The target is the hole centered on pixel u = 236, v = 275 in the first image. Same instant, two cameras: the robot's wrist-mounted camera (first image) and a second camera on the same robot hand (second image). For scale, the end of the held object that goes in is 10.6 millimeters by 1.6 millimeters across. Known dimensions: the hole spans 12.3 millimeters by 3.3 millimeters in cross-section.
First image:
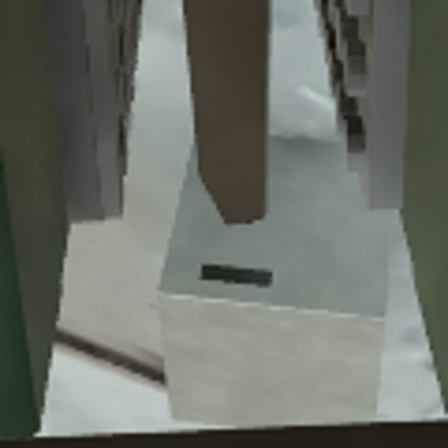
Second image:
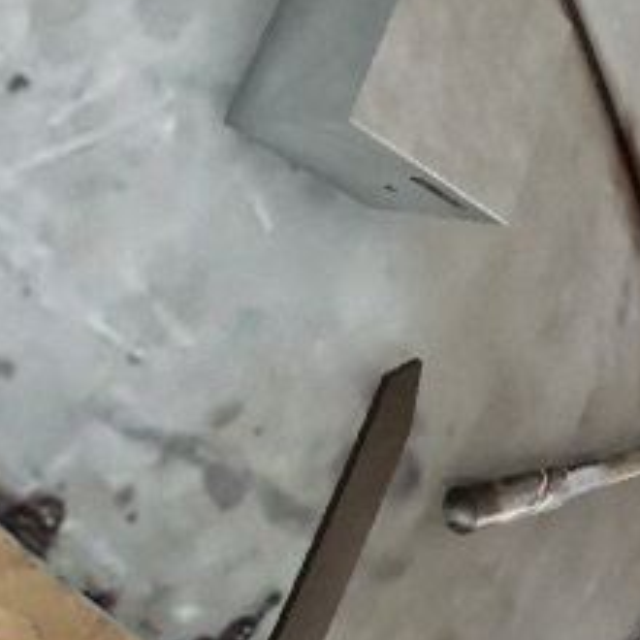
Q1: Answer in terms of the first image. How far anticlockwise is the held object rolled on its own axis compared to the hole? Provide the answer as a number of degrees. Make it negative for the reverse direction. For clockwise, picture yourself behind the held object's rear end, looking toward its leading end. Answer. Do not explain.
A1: -11
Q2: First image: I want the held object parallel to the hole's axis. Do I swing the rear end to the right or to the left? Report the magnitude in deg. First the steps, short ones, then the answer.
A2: Leading end at [233, 223]
30 mm back along its center line: [227, 80]
If it were straight, that would be at [227, 83]
The difference has a component of 0.4 px to the right
At about 7.45 px/mm, that's 0.4 / 7.45 = 0.1 mm
Its rear end leans asin(0.1 / 30) = 0° that way
=> 0°
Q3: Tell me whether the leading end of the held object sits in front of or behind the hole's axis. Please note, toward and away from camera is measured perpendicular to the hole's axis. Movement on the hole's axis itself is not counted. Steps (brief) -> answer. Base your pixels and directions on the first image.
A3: The first image: leading end at [233, 223], hole at [236, 275]
The second image: leading end at [415, 358], hole at [439, 193]
Let g be the gap along the axis, d the offset away from the first image's camera, and s the offset to the right in the first image
s ≈ 0.0 mm
In the first image it looks 7.5 mm out along the axis: 0.58 g + 0.81 d = 7.5
In the second image it looks 24.1 mm out along the axis: 0.97 g + 0.21 d - 0.13 s = 24.1
Solving: g = 27.0 mm, d = -10.1 mm
=> in front
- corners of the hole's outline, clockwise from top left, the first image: [202, 263], [272, 271], [270, 287], [199, 279]
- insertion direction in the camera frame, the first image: [0.02, 0.77, 0.64]
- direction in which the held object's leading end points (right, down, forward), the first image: [0.02, 0.78, 0.63]
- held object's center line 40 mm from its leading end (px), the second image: [317, 596]
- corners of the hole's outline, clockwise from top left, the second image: [408, 177], [422, 178], [469, 209], [455, 207]
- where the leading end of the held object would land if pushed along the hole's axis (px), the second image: [476, 192]
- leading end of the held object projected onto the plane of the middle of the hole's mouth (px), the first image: [237, 326]
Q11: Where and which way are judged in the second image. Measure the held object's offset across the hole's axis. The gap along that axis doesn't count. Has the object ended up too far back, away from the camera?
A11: No
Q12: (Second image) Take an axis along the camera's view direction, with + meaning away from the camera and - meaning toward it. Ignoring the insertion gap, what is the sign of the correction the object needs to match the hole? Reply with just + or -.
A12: +
